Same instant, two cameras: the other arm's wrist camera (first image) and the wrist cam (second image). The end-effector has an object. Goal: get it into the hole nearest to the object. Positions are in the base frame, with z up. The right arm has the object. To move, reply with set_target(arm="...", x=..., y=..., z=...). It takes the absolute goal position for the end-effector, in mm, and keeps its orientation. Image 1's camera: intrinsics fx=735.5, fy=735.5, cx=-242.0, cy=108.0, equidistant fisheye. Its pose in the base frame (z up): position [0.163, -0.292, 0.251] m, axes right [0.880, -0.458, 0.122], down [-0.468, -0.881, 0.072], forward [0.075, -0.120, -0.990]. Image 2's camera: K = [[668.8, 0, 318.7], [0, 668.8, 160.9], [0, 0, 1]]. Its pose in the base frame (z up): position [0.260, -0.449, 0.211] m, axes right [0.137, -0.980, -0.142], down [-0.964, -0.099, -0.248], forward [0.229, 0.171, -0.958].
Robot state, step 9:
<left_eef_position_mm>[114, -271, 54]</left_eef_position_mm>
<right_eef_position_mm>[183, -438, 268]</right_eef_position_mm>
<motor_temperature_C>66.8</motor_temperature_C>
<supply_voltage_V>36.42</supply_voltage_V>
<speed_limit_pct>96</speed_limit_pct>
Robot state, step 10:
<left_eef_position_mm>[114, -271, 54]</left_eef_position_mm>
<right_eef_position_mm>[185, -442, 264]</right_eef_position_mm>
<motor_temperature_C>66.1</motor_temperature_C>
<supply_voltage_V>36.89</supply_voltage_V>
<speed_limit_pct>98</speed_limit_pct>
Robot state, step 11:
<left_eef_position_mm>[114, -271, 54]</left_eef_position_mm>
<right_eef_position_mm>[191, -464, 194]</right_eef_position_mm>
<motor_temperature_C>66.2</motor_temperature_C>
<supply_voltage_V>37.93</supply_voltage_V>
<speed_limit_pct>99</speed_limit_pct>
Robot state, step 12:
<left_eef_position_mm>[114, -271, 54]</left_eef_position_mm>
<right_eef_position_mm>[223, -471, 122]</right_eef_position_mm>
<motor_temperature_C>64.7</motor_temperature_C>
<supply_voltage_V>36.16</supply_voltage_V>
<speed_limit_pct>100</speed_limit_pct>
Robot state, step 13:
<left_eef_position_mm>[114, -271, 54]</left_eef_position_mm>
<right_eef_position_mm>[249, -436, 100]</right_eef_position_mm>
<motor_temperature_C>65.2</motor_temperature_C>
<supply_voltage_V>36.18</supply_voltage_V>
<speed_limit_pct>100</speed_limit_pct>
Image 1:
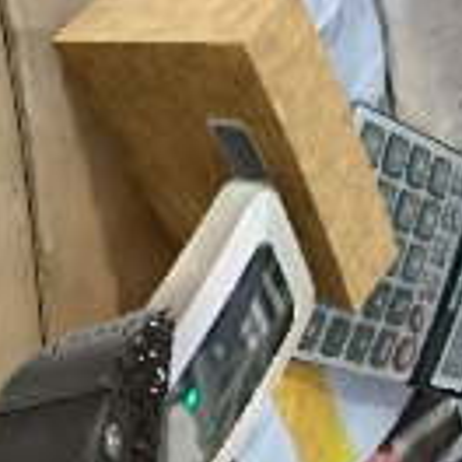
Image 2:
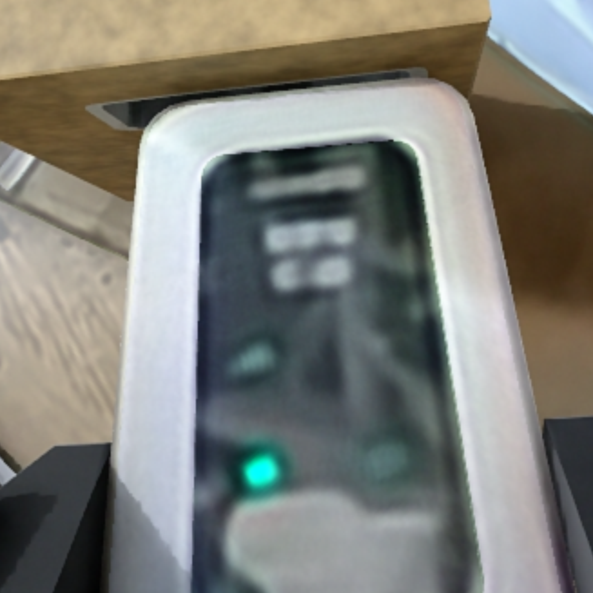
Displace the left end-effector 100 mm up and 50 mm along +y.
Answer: set_target(arm="left", x=114, y=-221, z=154)
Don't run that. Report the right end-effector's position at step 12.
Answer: [223, -471, 122]
